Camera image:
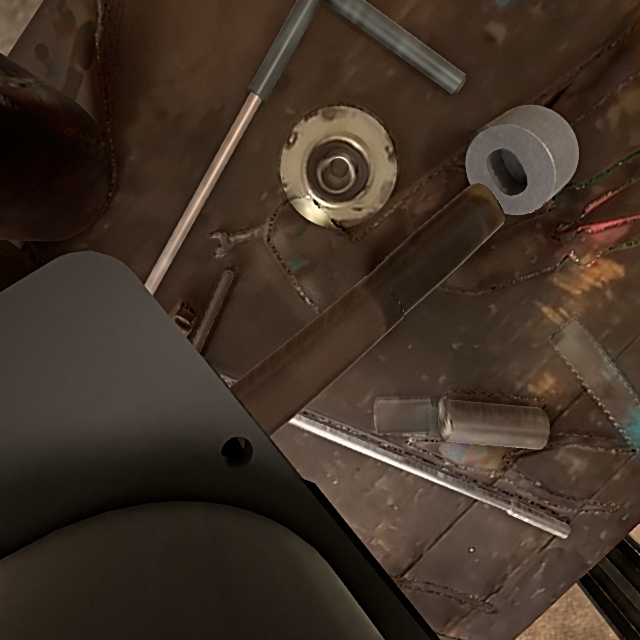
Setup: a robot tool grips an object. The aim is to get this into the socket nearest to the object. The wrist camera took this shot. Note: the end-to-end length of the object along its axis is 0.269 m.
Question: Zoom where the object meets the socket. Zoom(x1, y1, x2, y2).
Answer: zoom(360, 100, 600, 340)
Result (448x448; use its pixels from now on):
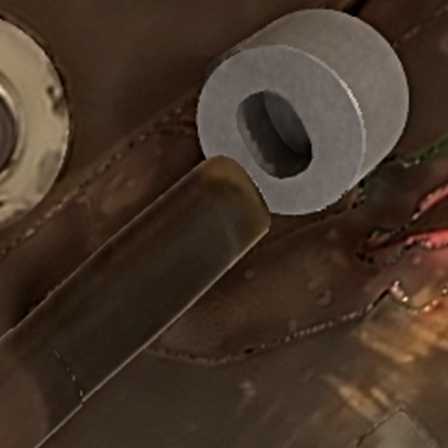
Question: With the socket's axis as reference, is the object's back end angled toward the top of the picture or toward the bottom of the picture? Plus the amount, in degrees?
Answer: 0°
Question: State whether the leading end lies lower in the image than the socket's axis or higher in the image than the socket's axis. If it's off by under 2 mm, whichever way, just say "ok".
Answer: lower
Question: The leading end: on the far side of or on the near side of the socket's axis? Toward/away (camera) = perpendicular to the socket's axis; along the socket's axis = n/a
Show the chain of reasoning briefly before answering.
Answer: Leading end at (242, 189), socket at (273, 135)
Gap along the axis ≈ 22.8 mm
Pushed straight in, it lands at (299, 140)
Its miss has a component of 15.8 px to the near side
Scale that way ≈ 3.63 px/mm
Offset = 15.8 / 3.63 = 4.4 mm
Final answer: near side
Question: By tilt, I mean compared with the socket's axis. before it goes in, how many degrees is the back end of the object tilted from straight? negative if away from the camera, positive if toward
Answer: -5°
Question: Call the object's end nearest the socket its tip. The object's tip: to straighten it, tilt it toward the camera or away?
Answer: Away, by 5°.
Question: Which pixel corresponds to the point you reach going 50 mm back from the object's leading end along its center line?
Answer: (92, 321)
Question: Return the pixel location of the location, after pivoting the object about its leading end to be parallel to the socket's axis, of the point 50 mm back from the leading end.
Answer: (99, 313)
